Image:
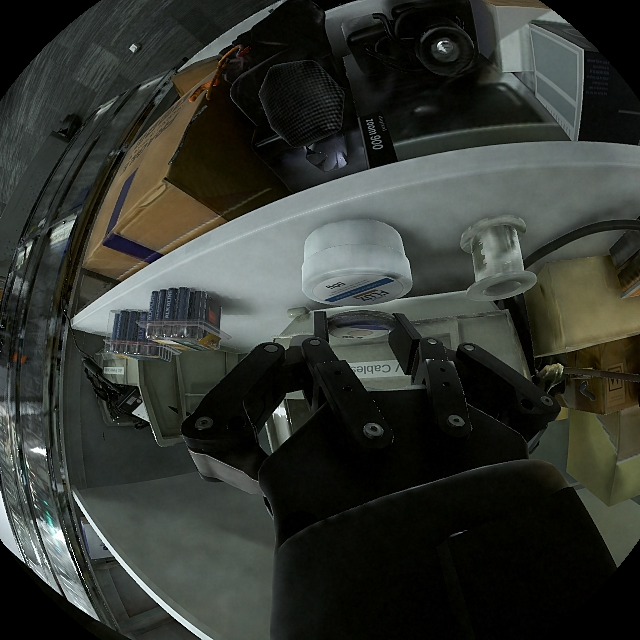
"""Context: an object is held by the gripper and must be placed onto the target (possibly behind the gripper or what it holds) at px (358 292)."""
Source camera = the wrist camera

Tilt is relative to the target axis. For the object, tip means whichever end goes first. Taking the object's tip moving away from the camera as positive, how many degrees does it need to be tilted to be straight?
-2°

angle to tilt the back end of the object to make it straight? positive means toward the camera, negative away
-2°

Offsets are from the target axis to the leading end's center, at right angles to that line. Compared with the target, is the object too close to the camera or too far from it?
Too far

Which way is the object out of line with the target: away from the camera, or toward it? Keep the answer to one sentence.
It is out of line away from the camera.

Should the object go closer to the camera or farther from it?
Closer
